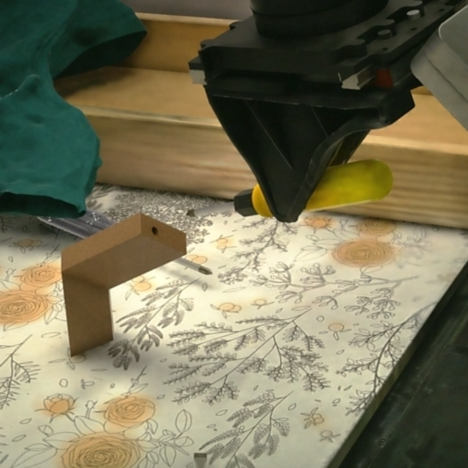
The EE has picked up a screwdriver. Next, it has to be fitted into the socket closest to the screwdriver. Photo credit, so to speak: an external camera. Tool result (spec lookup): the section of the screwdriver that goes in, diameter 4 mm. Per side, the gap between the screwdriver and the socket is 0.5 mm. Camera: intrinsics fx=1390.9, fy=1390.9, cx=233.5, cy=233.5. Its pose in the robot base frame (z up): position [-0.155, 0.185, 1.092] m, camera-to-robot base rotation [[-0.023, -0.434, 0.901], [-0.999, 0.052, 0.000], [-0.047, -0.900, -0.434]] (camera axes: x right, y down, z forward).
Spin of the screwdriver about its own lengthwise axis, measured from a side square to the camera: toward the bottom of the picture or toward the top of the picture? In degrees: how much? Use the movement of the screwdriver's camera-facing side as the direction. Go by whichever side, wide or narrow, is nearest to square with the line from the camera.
Can't tell exactly from this view: probably between 62° up and 12° up. I'd look again from closer, or from another side.

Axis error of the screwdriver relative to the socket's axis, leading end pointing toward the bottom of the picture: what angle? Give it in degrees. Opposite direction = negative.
-9

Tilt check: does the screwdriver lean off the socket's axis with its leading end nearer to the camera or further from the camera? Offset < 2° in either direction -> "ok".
Further

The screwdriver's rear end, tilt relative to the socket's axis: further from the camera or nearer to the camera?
Nearer

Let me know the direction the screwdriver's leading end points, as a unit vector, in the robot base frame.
[0.66, 0.64, -0.39]

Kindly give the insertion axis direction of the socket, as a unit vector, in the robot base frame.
[0.38, 0.77, -0.52]

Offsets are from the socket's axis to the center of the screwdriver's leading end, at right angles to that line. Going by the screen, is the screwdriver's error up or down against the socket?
The error is up on the screen.

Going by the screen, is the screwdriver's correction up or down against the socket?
The correction is down on the screen.

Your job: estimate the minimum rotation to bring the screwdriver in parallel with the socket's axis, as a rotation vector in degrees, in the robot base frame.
[-2, 11, 16]
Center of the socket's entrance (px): (154, 231)
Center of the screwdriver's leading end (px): (186, 214)
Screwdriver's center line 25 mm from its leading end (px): (216, 208)
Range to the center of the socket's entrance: 73.8 cm

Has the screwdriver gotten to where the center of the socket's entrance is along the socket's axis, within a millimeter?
No
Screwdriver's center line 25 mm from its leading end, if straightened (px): (222, 197)
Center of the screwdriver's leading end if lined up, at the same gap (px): (184, 216)
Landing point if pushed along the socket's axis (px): (156, 228)
